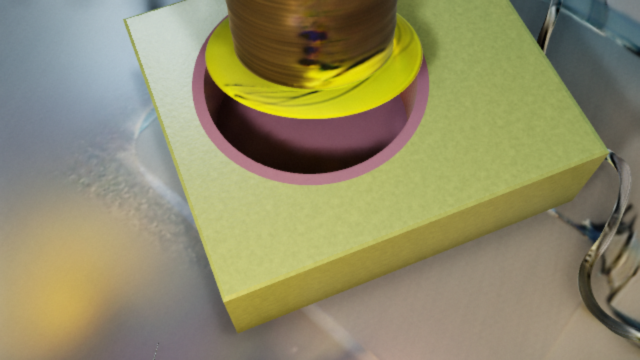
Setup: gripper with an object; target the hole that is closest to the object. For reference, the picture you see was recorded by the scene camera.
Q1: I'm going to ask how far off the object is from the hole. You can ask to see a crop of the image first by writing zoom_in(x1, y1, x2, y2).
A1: zoom_in(160, 0, 520, 360)
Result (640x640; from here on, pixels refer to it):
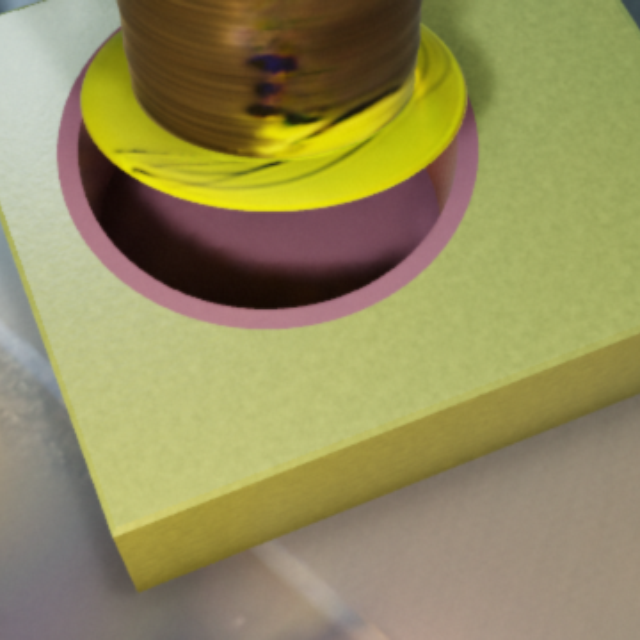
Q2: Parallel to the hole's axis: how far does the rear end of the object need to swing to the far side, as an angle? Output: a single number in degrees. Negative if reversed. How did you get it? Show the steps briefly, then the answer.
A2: If it were straight, the object would be seen about 36° from end-on
It's seen about 55° from end-on
Its rear end leans 55 - 36 = 19° to the far side, so its bottom points to the near side
=> -19
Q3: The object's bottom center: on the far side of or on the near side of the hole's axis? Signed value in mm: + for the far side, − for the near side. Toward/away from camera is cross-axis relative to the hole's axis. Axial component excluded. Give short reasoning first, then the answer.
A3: Bottom at [273, 90], hole at [267, 139]
Gap along the axis ≈ 12.6 mm
Pushed straight in, it lands at [274, 127]
Its miss has a component of 11.7 px to the far side
Scale that way ≈ 4.15 px/mm
Offset = 11.7 / 4.15 = 2.8 mm
=> 2.8
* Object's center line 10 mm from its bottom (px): [273, 45]
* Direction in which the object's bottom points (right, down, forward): [0.01, 0.71, 0.71]
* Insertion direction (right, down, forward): [0.00, 0.43, 0.90]
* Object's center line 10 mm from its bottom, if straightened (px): [273, 57]
